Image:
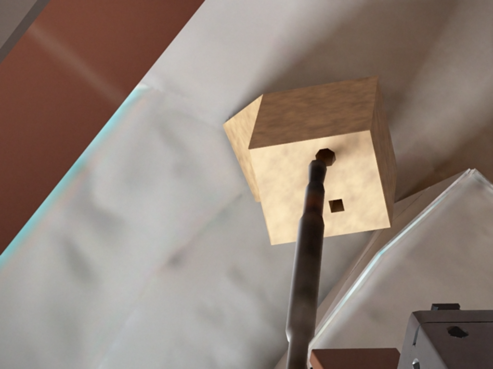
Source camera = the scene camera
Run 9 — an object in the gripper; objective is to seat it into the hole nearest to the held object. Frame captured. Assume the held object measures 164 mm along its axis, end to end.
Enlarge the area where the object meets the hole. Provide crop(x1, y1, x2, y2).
crop(250, 110, 350, 210)
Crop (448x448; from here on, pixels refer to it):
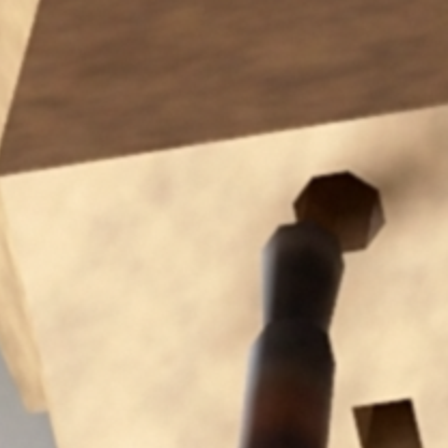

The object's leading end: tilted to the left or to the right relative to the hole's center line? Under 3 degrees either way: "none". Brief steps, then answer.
Leading end at [303, 252]
30 mm back along its center line: [287, 410]
If it were straight, that would be at [273, 410]
The difference has a component of 12.9 px to the right
At about 12.74 px/mm, that's 12.9 / 12.74 = 1.0 mm
Its tail end leans asin(1.0 / 30) = 2° that way, so its leading end points to the left
Final answer: none

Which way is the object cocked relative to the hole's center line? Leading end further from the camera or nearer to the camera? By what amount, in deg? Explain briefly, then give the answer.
If it were straight, the object would be seen about 25° from end-on
It's seen about 25° from end-on
Its tail end leans 25 - 25 = 0°
Final answer: 0 degrees

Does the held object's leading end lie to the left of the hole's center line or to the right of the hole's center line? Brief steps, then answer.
Leading end at [303, 252], hole at [339, 213]
Gap along the axis ≈ 4.2 mm
Pushed straight in, it lands at [307, 231]
Its miss has a component of 27.5 px to the left
Scale that way ≈ 12.18 px/mm
Offset = 27.5 / 12.18 = 2.3 mm
Final answer: Left

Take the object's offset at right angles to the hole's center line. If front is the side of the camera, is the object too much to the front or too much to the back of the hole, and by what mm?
Too much to the back, 2.2 mm.

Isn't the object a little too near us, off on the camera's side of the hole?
No
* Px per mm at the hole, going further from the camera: 11.1
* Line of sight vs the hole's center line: 25 degrees
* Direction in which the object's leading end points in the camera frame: [0.08, -0.42, 0.90]
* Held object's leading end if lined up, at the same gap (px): [335, 234]
